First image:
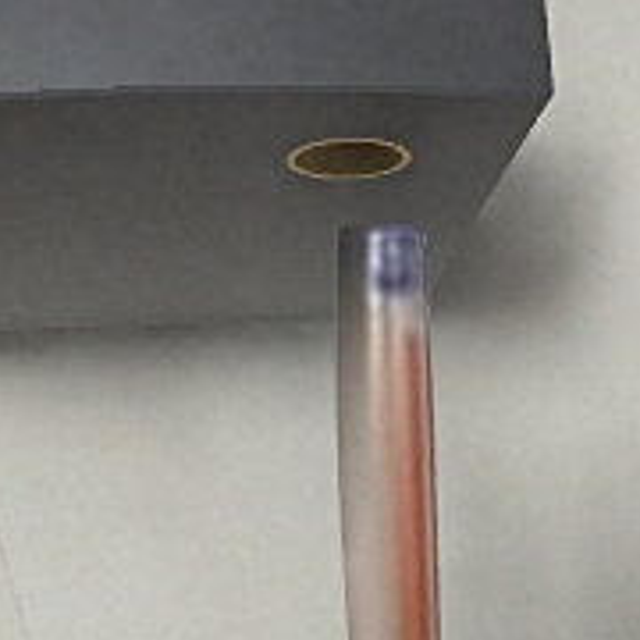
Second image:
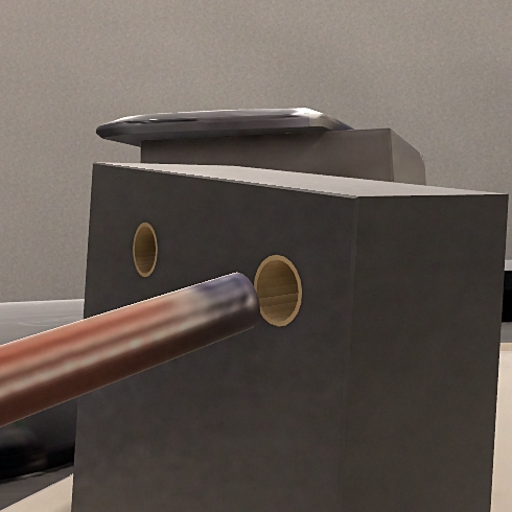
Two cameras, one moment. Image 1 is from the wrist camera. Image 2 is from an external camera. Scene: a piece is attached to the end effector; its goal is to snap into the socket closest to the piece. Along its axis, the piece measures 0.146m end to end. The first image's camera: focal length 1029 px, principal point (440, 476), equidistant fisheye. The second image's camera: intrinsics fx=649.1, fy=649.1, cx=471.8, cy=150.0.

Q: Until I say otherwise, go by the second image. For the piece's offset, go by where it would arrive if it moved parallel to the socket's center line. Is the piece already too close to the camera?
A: Yes

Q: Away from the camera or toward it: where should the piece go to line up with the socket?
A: Away from it

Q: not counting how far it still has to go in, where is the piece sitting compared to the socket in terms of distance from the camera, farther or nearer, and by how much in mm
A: nearer, 3 mm

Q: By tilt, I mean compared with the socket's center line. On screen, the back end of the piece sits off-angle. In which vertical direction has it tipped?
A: Down

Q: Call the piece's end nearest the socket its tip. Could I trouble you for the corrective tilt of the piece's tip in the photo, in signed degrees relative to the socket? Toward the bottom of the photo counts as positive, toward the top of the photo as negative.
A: +10°

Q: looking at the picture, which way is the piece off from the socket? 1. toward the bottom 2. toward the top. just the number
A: 1
